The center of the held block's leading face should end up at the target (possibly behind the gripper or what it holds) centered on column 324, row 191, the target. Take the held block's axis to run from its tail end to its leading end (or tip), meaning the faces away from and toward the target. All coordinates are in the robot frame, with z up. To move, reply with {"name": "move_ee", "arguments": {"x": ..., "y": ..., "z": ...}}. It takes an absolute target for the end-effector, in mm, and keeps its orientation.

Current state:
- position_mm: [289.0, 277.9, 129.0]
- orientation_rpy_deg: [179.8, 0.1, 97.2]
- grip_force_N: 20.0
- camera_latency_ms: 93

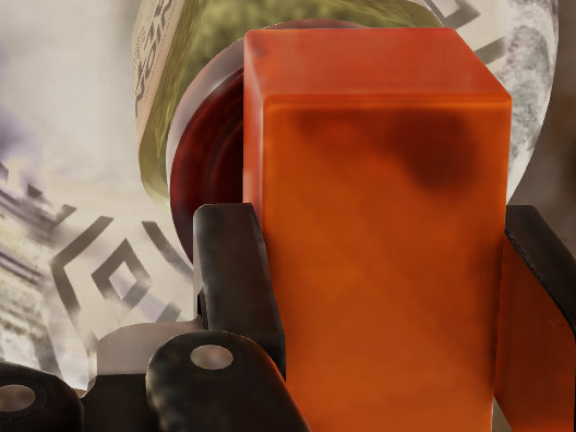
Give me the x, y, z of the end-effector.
[289.0, 277.9, 129.0]
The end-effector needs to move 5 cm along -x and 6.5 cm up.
{"name": "move_ee", "arguments": {"x": 239.0, "y": 277.9, "z": 194.0}}
